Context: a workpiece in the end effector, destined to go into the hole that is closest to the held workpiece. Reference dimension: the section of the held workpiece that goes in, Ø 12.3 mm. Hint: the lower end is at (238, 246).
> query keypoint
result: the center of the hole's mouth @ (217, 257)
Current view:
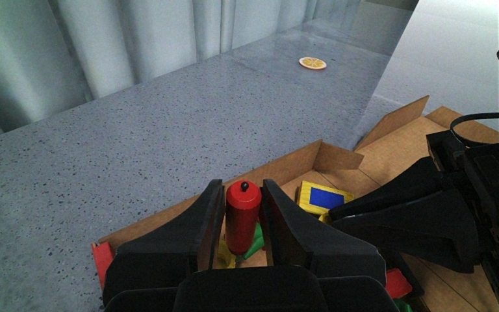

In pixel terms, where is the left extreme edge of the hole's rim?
(202, 256)

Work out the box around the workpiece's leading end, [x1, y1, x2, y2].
[228, 237, 248, 257]

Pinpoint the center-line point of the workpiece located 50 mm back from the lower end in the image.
(243, 194)

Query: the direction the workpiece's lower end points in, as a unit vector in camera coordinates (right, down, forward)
[-0.08, 0.73, 0.68]

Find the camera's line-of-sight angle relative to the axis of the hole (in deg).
24°

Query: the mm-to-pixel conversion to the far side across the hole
1.6

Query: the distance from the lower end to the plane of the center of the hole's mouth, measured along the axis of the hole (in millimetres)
16.0 mm

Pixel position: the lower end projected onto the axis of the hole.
(217, 245)

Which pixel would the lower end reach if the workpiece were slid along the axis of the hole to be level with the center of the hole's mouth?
(236, 258)

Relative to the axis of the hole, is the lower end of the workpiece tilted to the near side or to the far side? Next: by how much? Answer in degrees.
0°

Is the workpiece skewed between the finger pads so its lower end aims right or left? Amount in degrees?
Left, 1°
